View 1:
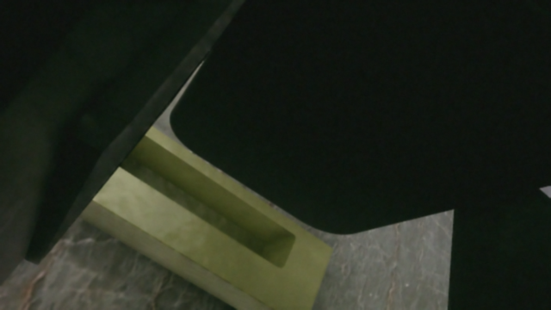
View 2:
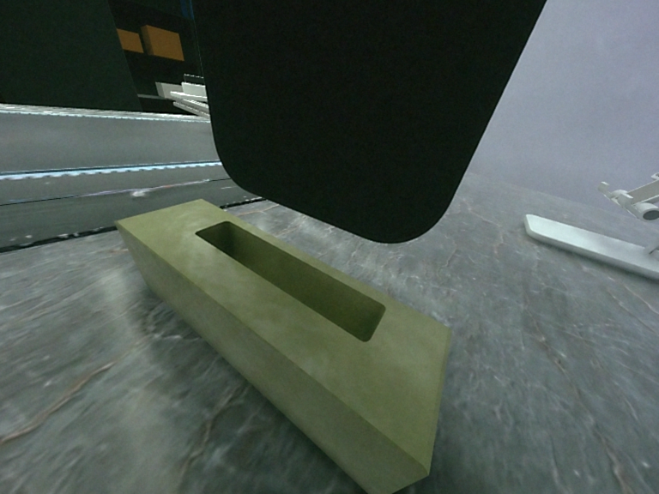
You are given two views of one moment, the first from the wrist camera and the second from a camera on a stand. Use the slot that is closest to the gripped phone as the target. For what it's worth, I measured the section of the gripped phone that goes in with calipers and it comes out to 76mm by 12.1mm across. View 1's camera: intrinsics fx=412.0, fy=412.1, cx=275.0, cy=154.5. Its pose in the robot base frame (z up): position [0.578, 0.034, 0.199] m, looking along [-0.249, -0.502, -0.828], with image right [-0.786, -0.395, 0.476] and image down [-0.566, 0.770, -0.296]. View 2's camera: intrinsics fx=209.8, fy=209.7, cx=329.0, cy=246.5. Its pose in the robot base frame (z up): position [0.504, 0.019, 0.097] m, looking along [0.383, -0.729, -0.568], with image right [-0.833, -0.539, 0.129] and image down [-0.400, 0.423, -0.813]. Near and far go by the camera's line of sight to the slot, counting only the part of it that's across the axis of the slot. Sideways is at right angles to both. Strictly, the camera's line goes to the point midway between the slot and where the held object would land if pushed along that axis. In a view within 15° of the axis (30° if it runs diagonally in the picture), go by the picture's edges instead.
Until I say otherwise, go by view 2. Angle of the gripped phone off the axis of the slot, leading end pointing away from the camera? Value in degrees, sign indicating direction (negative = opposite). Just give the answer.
-1
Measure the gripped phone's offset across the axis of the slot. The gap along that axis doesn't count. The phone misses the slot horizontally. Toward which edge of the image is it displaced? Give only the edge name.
right
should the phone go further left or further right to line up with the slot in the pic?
further left
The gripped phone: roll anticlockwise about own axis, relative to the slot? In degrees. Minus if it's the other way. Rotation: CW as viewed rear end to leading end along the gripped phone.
2
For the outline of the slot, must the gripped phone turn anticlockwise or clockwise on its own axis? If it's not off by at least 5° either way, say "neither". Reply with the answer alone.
neither
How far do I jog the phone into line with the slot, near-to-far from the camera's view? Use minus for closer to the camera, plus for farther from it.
-3.8 mm
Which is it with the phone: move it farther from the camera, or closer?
Move it closer to the camera, 3.8 mm.
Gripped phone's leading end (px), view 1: (256, 177)
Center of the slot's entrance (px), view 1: (211, 202)
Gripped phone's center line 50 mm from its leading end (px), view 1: (336, 127)
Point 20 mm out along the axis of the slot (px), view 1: (231, 190)
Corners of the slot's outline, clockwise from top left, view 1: (135, 128), (297, 236), (282, 270), (110, 161)
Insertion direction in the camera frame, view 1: [-0.48, 0.30, 0.83]
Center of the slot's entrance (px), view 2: (278, 265)
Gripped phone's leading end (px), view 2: (309, 209)
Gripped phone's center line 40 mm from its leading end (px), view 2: (322, 46)
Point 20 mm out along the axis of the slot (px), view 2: (277, 216)
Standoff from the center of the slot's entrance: 21.5 mm
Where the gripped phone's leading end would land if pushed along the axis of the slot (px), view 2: (305, 259)
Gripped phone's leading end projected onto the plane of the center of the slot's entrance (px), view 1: (233, 190)
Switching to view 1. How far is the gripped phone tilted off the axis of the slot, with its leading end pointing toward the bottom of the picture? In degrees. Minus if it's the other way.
1
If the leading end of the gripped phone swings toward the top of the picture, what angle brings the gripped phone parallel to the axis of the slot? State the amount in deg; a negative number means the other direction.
1
